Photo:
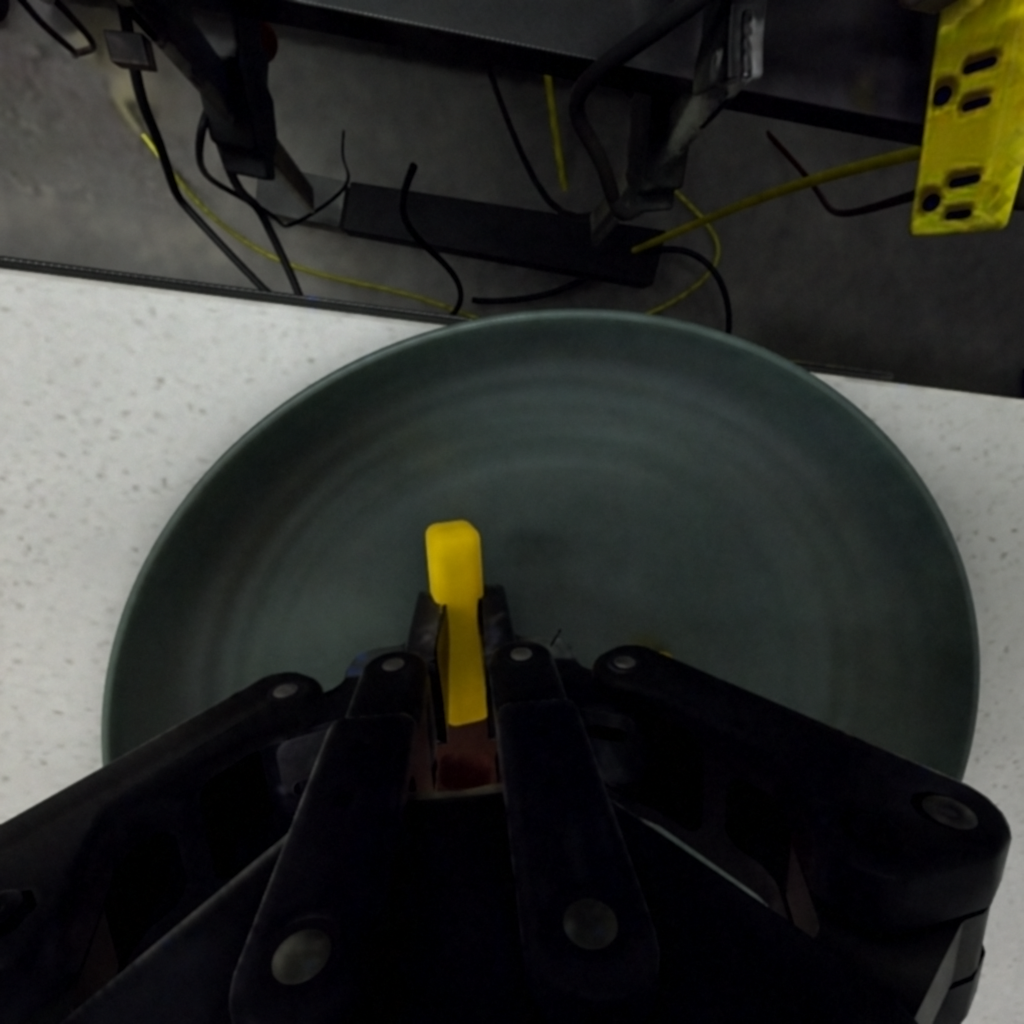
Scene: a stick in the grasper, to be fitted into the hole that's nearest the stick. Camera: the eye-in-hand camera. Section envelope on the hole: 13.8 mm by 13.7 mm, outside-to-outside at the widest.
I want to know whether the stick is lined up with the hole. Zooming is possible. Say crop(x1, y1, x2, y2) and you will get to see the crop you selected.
crop(290, 530, 590, 830)
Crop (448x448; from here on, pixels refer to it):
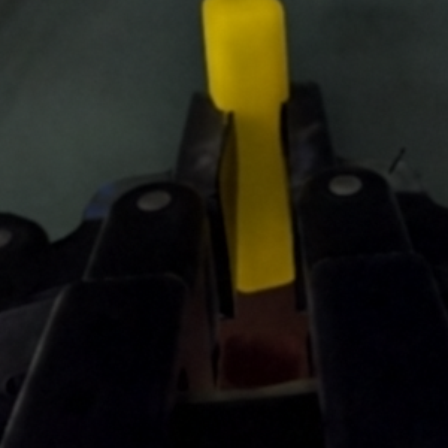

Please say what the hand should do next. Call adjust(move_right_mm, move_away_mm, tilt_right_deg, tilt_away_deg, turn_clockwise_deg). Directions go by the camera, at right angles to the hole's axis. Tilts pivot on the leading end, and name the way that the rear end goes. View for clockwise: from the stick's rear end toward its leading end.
adjust(0.8, -5.3, 6, 2, 13)

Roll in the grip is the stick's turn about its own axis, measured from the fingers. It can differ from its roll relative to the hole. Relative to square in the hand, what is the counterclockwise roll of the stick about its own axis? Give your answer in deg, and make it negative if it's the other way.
13.0

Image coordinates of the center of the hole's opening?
(262, 358)

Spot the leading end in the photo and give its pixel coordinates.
(262, 275)

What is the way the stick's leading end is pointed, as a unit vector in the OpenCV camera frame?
[0.04, 0.96, 0.26]

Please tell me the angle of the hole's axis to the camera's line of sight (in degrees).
52.4°

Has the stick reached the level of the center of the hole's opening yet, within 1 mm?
No

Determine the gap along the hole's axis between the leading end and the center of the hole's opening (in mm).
13.1 mm

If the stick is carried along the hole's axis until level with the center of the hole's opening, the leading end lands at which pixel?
(259, 339)

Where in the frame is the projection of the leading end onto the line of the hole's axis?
(265, 292)
